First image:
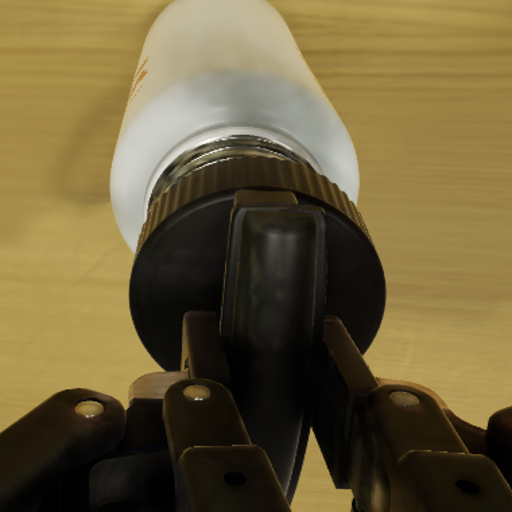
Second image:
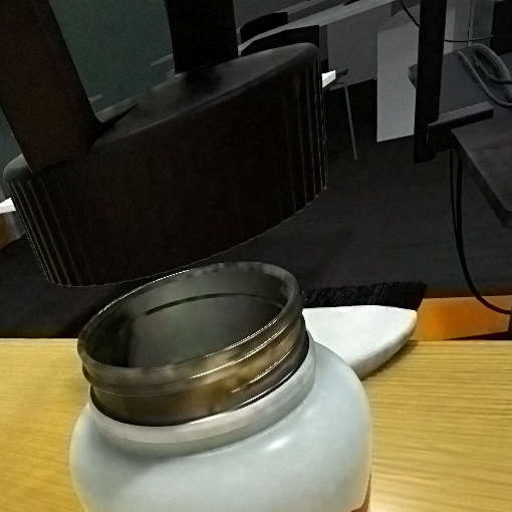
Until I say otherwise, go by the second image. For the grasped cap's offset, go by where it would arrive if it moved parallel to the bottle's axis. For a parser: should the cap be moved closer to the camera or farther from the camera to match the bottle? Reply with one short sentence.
It should be moved closer to the camera.

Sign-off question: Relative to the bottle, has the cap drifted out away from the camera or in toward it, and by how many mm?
Out away from the camera, 2 mm

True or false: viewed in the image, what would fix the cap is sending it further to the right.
False

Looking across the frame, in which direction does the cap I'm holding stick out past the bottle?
To the right.

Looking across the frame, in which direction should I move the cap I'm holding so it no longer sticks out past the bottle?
To the left.
